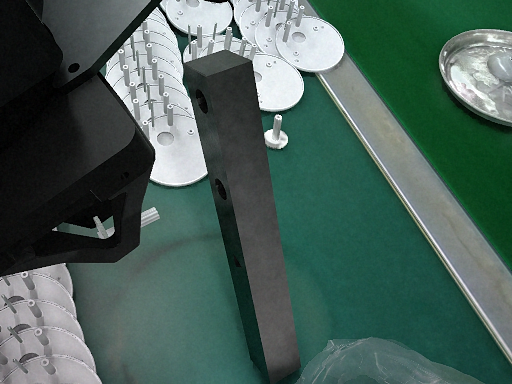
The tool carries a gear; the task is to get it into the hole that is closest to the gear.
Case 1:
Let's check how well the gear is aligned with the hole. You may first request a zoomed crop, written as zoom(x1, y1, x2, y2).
zoom(100, 100, 300, 300)
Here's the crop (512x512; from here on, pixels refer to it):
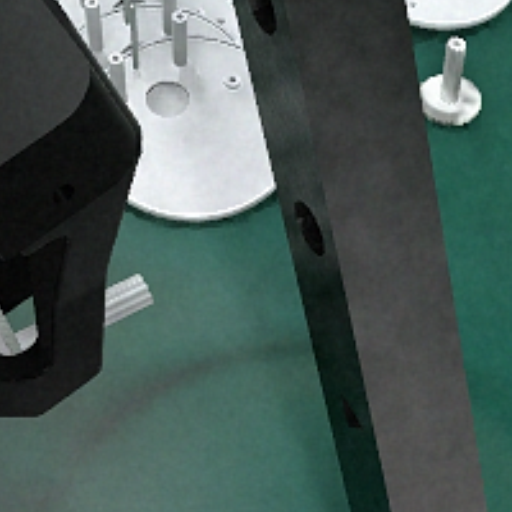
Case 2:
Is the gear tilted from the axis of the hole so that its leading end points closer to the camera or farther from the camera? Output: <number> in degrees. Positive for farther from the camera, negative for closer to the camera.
-2
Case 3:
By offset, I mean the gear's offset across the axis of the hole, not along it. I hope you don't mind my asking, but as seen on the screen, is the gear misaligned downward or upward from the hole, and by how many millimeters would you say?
Upward, 1.8 mm
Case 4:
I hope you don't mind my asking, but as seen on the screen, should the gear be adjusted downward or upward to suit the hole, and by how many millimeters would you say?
Downward, 1.8 mm
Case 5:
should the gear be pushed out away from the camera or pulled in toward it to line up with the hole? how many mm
pulled in toward the camera, 2.6 mm
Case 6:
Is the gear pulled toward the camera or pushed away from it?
pushed
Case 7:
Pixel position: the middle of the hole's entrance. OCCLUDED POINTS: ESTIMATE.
[309, 228]
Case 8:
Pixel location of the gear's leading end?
[145, 288]
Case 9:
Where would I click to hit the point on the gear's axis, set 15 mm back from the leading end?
[68, 326]
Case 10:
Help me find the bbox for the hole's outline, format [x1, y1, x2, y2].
[295, 200, 324, 256]
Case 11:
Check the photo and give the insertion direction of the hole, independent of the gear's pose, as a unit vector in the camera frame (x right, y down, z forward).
[0.85, -0.38, 0.36]
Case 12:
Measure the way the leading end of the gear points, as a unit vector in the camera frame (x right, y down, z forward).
[0.84, -0.43, 0.33]
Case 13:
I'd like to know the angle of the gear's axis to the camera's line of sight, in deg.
81
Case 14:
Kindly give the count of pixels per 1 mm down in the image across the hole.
5.4
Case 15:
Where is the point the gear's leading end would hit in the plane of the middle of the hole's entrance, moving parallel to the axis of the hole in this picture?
[301, 221]
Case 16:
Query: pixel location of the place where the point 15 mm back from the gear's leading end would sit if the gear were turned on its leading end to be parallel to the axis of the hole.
[66, 322]
